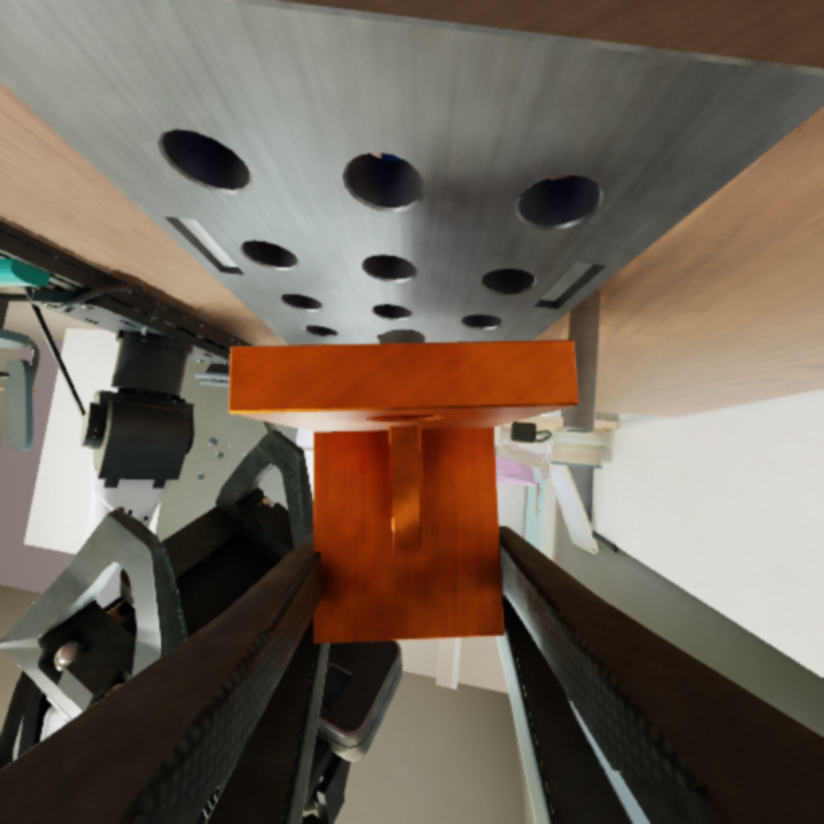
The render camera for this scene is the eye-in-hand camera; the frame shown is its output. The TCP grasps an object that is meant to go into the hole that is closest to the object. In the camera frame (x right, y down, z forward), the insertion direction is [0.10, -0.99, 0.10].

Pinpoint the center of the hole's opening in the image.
[389, 269]
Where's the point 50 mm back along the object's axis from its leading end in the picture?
[408, 577]
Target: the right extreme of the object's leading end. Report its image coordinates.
[425, 335]
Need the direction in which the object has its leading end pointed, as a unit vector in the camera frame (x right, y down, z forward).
[-0.03, -0.99, 0.10]
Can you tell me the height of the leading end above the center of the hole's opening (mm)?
11.4 mm
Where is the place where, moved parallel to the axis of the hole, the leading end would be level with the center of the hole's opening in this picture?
[407, 285]
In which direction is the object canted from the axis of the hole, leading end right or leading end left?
left
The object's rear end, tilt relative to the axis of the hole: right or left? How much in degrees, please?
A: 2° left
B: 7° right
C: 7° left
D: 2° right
B
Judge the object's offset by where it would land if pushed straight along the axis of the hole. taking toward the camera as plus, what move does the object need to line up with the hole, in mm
+6.1 mm
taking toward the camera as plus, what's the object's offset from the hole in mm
-6.1 mm
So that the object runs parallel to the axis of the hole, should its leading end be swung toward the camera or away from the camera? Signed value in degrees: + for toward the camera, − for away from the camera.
1
